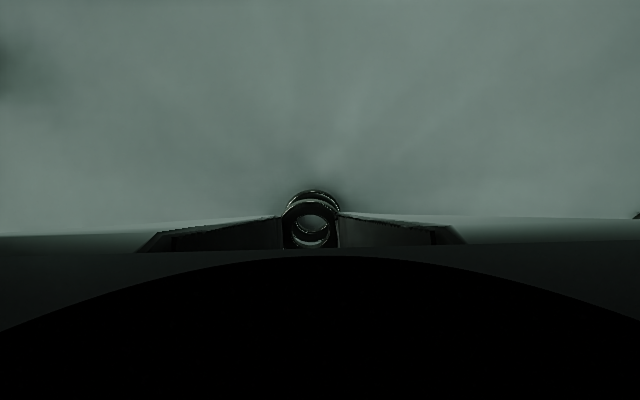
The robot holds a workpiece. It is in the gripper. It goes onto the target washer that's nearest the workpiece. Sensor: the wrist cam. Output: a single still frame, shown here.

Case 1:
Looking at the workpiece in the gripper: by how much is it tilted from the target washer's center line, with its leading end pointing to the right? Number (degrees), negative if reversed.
3

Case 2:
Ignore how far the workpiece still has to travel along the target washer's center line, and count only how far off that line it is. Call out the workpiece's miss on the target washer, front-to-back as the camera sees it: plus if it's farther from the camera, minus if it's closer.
-4 mm

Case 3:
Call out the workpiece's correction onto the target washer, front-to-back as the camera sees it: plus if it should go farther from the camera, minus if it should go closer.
+4 mm

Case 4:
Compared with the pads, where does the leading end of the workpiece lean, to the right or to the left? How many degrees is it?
Hard to tell from this view: somewhere between 13° left and 23° right. I'd look again from closer, or from another side.

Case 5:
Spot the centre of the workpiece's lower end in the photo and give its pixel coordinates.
[310, 228]

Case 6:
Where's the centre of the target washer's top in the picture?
[312, 218]

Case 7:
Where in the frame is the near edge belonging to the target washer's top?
[308, 191]

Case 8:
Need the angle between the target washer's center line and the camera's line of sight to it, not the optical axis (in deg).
27°

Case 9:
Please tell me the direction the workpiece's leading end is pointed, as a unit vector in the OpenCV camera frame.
[-0.04, -0.38, 0.92]

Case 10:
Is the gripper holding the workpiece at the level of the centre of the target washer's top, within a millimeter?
no

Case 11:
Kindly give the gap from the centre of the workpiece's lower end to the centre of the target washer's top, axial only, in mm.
14 mm

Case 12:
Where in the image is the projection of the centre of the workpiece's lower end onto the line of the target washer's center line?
[316, 239]

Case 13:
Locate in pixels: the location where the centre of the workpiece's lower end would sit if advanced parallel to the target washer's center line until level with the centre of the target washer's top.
[307, 208]
